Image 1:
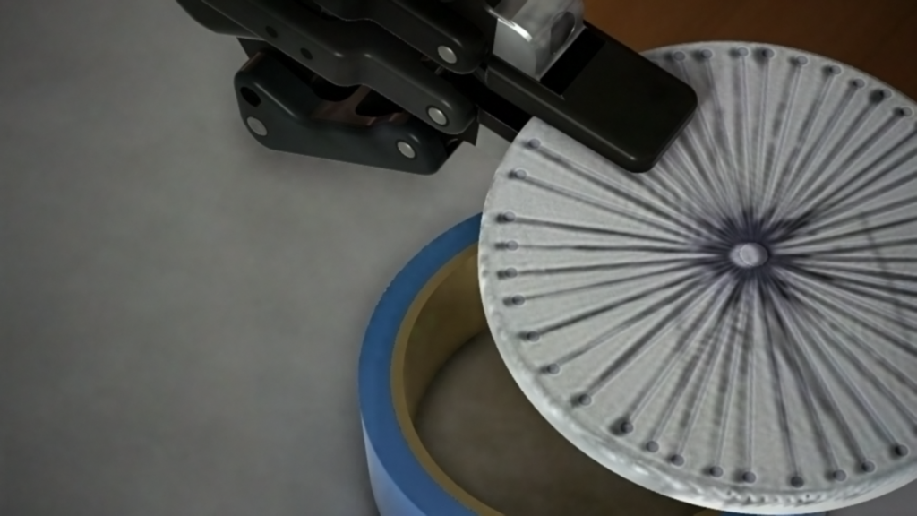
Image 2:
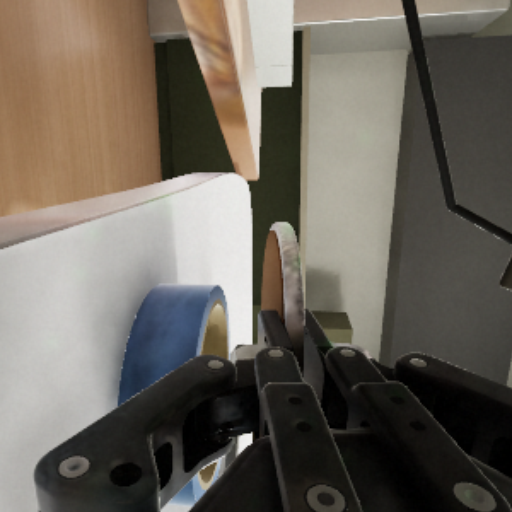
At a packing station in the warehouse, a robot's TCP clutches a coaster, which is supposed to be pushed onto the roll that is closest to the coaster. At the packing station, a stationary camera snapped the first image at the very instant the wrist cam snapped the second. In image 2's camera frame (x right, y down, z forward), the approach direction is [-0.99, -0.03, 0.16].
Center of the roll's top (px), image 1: (600, 370)
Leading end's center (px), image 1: (747, 276)
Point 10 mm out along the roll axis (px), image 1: (599, 339)
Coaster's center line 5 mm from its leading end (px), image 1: (751, 262)
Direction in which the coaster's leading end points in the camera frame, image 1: [-0.05, 0.54, 0.84]
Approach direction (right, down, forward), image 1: [0.05, 0.63, 0.78]
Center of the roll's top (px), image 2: (215, 389)
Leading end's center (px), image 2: (269, 332)
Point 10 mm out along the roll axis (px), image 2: (237, 390)
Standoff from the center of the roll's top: 22.8 mm
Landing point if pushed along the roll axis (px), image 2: (221, 330)
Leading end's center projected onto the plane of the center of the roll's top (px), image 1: (741, 347)
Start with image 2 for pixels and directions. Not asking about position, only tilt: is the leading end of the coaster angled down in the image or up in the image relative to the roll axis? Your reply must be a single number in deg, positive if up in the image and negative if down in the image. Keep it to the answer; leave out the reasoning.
-2
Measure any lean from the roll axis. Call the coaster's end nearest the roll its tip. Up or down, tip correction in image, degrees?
Up 2°
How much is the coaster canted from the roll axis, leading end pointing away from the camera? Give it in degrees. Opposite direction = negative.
-8
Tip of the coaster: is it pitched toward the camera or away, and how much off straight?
Toward, 8°
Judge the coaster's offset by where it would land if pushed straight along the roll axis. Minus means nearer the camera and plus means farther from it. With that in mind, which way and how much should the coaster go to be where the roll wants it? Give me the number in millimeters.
-8.6 mm
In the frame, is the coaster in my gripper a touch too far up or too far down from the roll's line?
up
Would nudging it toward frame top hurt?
Yes
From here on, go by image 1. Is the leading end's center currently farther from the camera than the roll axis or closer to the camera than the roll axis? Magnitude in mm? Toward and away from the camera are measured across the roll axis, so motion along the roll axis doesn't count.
6.7 mm farther
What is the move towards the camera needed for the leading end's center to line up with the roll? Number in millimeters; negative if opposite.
6.7
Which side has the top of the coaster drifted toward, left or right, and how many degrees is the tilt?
Right, 6°
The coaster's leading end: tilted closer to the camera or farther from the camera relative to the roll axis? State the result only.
Farther
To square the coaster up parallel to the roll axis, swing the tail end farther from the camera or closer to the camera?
Farther
